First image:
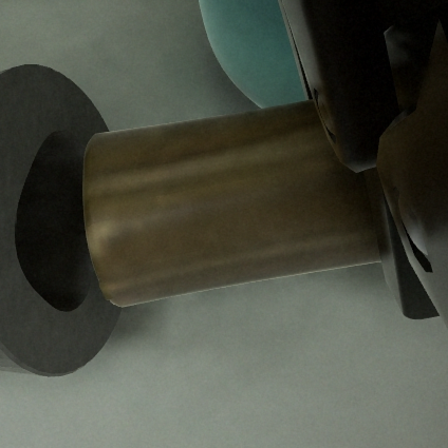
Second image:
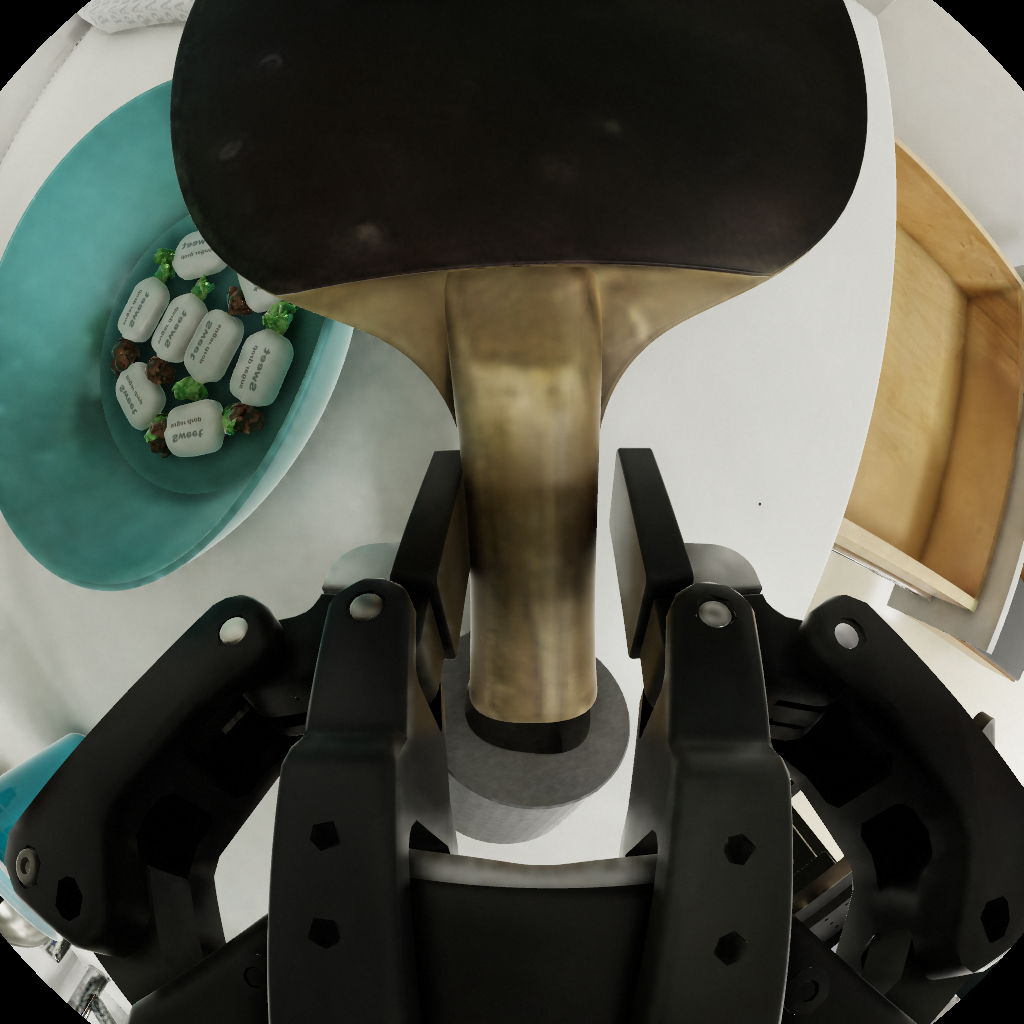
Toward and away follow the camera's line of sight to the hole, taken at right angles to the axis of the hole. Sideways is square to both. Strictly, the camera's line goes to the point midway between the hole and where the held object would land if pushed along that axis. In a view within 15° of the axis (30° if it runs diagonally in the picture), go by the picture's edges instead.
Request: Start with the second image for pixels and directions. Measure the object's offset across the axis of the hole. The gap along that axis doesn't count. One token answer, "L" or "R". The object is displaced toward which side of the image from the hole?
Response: L
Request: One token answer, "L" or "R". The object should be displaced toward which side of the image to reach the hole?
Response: R
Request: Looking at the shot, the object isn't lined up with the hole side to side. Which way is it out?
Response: Left
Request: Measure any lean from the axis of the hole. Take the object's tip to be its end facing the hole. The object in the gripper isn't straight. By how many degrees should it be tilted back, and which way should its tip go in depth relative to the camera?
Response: 5°, tip away from the camera
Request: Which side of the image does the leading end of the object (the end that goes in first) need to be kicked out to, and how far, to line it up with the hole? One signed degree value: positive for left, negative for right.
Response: 17°
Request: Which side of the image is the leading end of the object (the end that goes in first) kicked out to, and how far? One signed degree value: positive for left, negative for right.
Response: -17°
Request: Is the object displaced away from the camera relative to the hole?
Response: Yes
